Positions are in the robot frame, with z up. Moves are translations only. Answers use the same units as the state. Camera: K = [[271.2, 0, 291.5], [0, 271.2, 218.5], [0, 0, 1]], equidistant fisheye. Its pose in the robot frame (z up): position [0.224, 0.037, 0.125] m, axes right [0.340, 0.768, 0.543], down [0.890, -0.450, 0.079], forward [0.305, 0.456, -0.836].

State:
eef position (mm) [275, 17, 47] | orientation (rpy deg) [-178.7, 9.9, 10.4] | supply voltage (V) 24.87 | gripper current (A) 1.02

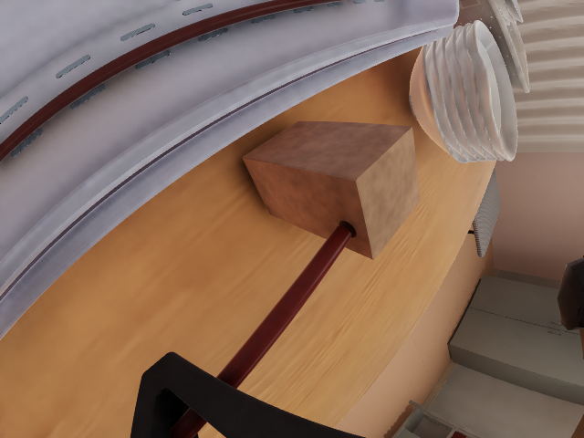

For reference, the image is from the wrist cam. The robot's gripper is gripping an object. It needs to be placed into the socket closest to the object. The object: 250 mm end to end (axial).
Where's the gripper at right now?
[275, 17, 47]

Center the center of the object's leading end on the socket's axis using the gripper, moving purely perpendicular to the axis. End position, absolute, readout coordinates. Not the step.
[275, 17, 47]

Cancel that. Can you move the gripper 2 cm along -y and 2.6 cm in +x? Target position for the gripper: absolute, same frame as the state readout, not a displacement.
[301, -3, 47]
